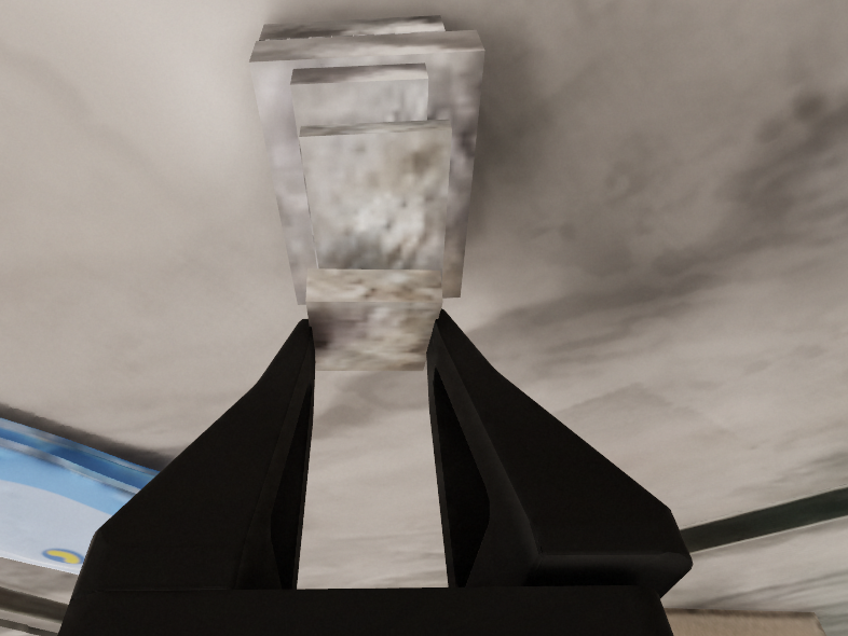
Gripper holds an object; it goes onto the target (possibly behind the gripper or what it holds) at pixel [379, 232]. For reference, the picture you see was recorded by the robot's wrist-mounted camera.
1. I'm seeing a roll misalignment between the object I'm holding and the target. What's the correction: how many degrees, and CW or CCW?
4° CCW
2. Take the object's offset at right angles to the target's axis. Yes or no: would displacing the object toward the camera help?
Yes
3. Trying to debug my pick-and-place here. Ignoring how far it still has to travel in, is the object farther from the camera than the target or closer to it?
Farther
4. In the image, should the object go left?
No
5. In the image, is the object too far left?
Yes
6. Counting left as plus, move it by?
-2.7 mm
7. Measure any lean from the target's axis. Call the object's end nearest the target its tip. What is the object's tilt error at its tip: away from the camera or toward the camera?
The tip is off by 15° toward the camera.
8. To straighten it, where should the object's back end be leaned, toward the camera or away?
It should be leaned toward the camera.
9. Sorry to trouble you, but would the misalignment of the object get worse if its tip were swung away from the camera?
No
